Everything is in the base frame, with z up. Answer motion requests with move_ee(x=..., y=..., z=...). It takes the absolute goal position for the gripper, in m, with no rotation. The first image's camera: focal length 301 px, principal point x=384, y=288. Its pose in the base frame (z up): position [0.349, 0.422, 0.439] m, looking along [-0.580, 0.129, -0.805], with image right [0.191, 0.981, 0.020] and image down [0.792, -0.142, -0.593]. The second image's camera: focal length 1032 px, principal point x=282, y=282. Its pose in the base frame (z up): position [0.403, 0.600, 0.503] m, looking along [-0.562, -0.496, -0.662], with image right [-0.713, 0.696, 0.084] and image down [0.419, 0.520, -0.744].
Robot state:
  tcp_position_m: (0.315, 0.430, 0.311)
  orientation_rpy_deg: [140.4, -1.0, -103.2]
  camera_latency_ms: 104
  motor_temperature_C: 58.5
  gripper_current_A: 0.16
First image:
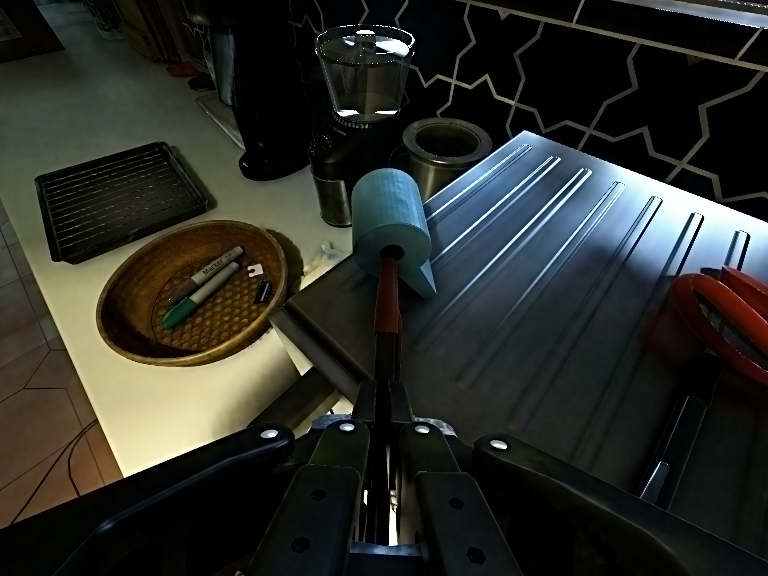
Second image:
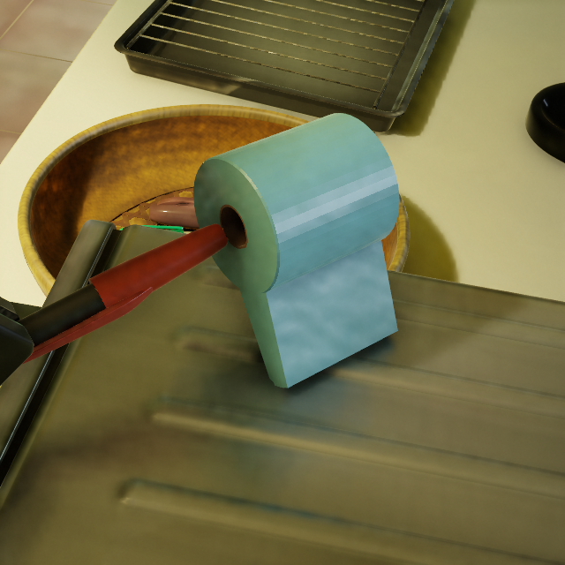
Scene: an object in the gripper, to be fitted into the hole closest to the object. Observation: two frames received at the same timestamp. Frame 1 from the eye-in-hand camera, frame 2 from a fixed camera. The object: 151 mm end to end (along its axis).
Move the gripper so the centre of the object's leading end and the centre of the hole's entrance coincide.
move_ee(x=0.313, y=0.432, z=0.313)

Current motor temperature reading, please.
58.5 C
